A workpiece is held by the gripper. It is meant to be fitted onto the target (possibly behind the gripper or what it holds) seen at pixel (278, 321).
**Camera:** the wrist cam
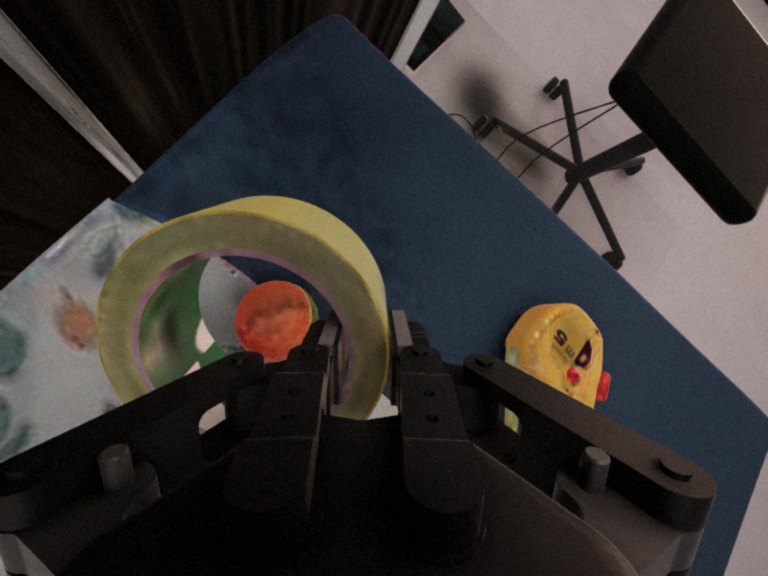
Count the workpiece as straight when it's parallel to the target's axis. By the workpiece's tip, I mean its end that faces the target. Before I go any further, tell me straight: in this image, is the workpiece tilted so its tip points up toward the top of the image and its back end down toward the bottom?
Yes

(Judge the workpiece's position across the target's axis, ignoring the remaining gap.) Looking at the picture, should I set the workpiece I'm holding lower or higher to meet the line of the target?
lower

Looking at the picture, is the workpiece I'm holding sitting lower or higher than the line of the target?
higher

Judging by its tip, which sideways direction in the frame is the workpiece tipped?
Right

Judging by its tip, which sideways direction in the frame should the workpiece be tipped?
Left

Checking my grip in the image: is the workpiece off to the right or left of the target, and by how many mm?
Left, 0.8 mm
